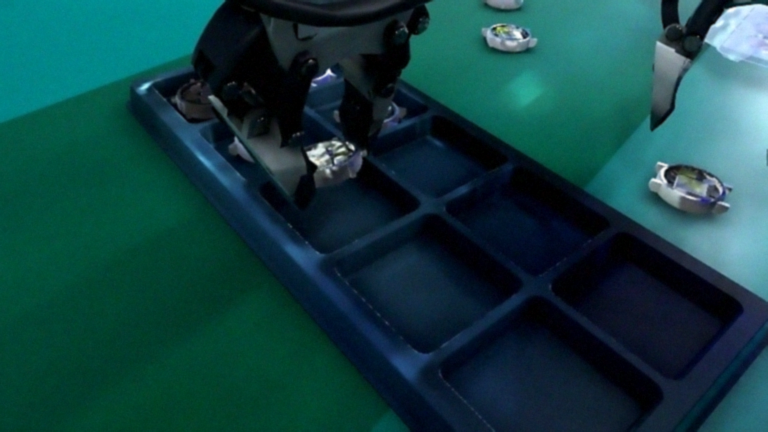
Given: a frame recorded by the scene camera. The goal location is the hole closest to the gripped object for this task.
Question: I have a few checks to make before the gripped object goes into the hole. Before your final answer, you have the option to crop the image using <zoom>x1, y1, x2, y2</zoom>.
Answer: <zoom>140, 30, 440, 330</zoom>
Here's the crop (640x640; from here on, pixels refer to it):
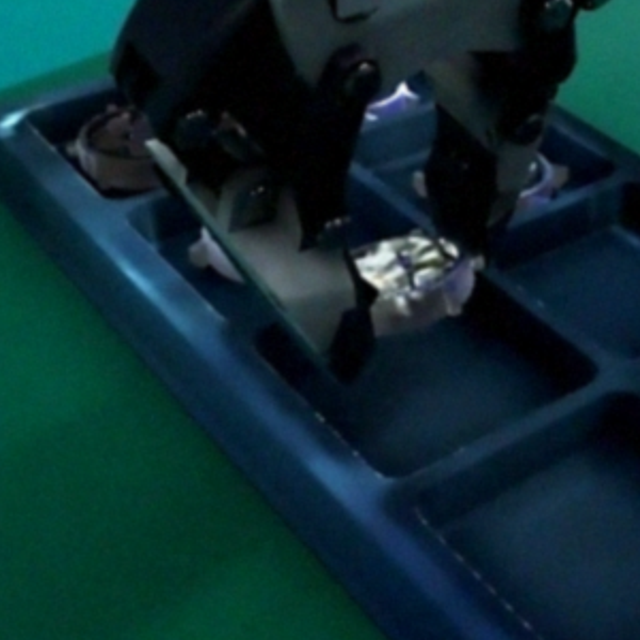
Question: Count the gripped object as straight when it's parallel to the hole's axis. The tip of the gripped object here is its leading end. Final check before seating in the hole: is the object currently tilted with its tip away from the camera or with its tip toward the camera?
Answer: It is tilted with its tip 11.7° toward the camera.
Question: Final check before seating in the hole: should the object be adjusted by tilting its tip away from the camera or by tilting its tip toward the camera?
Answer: It should be adjusted by tilting its tip 11.7° away from the camera.
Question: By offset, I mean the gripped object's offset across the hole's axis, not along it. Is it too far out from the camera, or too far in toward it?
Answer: Too far out from the camera, 9 mm.
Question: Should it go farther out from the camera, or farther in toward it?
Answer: Farther in toward the camera, 9 mm.
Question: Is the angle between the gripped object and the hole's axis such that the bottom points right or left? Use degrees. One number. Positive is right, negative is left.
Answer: 12.9
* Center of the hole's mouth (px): [424, 354]
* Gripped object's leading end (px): [400, 302]
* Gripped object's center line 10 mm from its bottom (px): [390, 265]
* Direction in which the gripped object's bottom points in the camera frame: [0.18, 0.85, 0.50]
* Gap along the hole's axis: 9 mm
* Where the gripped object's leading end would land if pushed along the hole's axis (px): [400, 330]
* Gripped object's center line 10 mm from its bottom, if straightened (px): [400, 268]
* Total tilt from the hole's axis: 17.4°
